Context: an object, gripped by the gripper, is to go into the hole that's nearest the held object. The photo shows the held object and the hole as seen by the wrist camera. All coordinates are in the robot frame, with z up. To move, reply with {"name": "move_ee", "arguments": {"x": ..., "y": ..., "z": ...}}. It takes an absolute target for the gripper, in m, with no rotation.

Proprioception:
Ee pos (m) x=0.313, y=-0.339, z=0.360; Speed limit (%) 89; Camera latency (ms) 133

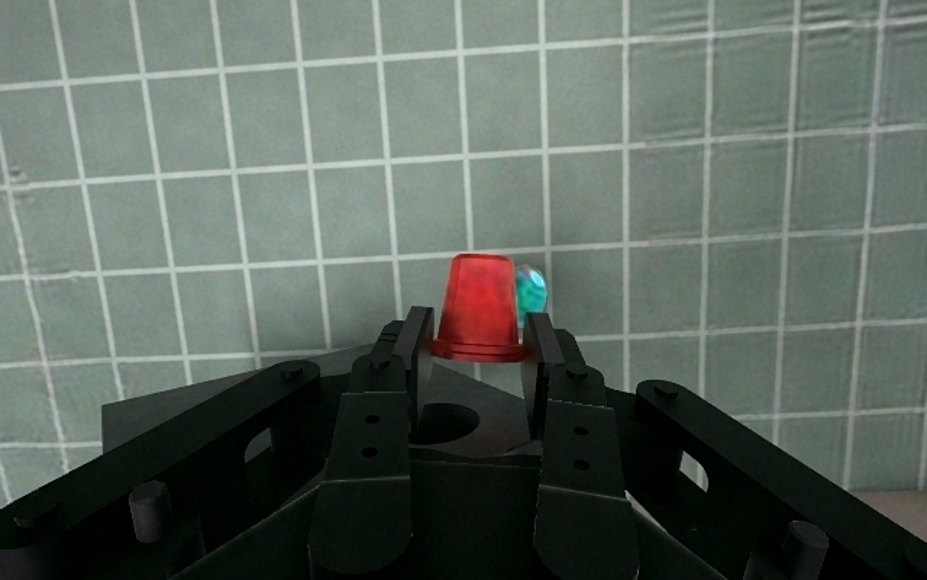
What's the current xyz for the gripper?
x=0.313, y=-0.339, z=0.360

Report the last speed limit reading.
89%
